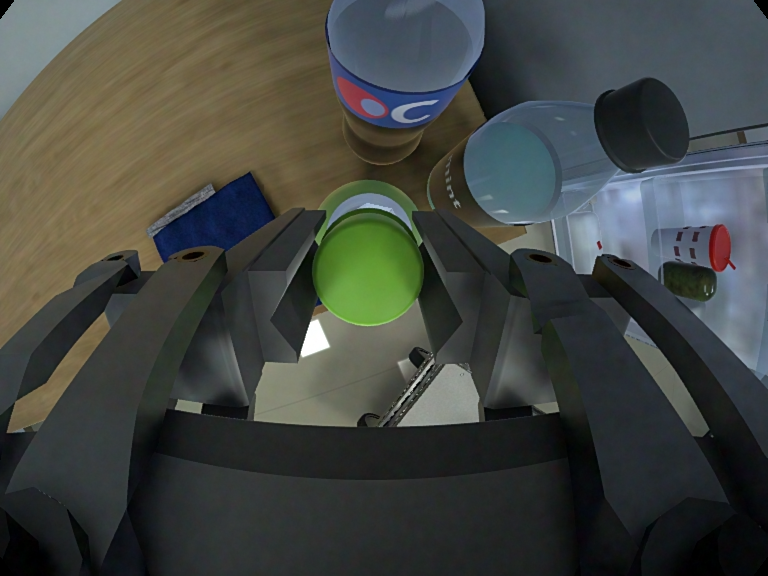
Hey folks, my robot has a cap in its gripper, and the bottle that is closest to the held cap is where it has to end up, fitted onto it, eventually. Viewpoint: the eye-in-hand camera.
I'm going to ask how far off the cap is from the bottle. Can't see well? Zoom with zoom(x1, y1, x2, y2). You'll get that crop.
zoom(270, 190, 440, 360)
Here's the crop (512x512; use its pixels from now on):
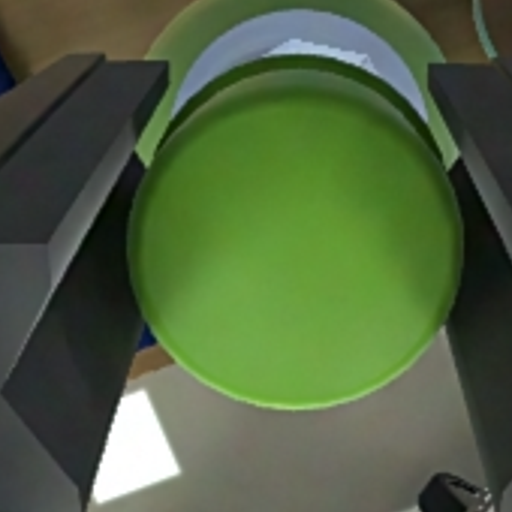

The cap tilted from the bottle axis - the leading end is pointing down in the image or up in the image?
Up

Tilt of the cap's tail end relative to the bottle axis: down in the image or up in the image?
Down

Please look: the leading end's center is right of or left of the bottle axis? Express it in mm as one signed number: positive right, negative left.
-2.2

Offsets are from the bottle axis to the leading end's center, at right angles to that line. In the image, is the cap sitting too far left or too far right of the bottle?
Left

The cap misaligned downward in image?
Yes

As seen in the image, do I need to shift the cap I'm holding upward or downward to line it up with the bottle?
upward

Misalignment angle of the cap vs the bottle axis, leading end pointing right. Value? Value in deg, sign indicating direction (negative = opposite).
2.4

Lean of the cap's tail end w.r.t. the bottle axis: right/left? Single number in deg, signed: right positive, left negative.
-2.4
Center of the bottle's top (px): [308, 138]
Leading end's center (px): [297, 204]
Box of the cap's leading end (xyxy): [148, 53, 446, 346]
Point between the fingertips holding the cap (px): [297, 151]
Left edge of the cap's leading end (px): [147, 205]
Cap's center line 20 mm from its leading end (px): [295, 250]
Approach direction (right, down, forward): [-0.08, -0.16, 0.98]
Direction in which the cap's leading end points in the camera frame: [-0.03, -0.29, 0.96]

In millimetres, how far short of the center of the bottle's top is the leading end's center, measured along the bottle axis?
Can't tell exactly when looking along the axis: roughly 17 to 31 mm. A look from the side would settle it.
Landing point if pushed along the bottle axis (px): [292, 192]
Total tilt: 8.3 degrees
